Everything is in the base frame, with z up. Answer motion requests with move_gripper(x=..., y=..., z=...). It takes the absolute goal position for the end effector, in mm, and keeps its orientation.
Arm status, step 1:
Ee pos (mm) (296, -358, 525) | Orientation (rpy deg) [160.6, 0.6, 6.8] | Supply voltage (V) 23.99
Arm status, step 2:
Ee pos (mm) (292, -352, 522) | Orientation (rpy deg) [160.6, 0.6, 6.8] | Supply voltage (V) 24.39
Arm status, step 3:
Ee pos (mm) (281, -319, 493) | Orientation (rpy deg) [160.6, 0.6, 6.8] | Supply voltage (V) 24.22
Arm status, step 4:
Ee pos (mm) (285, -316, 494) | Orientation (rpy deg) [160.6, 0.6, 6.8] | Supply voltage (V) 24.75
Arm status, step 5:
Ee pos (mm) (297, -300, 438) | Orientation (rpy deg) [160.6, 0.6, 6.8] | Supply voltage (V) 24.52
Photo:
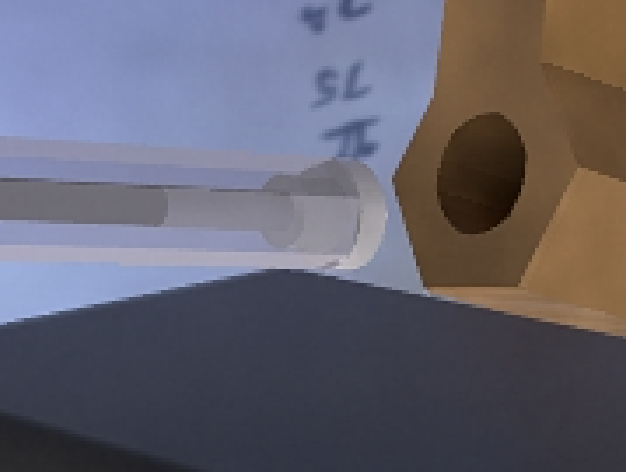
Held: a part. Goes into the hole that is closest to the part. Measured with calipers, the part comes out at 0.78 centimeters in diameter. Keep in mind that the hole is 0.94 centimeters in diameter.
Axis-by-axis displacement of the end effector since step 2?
(5, 52, -84)
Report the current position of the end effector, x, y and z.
(297, -300, 438)
